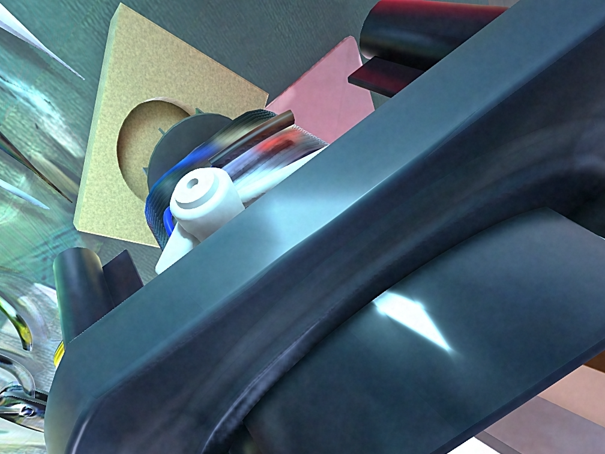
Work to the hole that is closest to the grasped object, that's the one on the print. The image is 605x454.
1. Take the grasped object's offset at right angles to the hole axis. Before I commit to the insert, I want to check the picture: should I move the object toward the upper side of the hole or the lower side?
Move it toward the upper side in the picture.
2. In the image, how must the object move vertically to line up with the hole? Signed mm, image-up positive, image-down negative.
+6.5 mm
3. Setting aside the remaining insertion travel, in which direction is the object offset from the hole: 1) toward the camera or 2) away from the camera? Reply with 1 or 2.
2
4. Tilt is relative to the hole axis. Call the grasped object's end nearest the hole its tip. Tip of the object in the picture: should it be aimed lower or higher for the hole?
lower
